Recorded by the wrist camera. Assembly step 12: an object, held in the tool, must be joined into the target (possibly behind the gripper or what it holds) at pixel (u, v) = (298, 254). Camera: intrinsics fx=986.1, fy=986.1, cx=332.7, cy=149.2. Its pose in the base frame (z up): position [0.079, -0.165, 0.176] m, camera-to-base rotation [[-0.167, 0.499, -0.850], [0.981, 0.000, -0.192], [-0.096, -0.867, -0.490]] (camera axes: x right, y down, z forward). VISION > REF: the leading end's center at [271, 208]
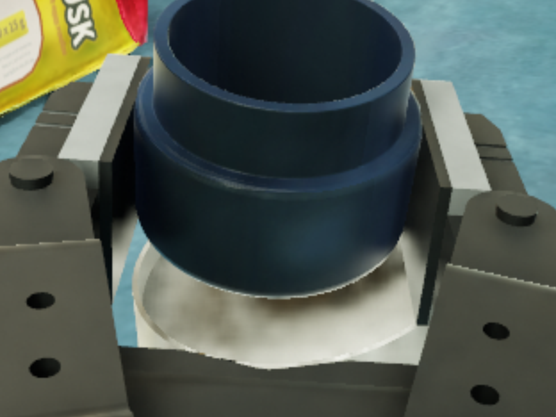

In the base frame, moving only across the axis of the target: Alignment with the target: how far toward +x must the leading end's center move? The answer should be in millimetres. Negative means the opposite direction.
-1

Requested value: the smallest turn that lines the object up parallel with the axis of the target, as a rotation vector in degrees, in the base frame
[12, -5, 0]

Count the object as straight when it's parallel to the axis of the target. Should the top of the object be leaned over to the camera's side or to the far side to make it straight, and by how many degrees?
To the far side, 9 degrees.

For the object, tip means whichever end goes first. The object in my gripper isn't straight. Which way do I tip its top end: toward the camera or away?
Away from the camera.

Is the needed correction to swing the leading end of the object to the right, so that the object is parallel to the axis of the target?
Yes

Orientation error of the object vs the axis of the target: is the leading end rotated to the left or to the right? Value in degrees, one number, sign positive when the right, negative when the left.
-10

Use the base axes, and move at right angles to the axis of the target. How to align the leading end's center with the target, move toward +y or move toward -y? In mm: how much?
+y, 3 mm

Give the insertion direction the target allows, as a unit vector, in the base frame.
[0.00, 0.00, -1.00]

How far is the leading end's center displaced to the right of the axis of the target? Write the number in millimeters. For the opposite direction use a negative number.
-3

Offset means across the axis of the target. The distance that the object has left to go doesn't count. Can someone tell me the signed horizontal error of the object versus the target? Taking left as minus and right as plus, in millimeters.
-3 mm
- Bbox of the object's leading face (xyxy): [136, 130, 402, 304]
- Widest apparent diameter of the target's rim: 322 px
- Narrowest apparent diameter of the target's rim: 187 px
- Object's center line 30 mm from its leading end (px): [285, 42]
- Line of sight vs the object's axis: 50°
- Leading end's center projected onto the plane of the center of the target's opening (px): [278, 256]
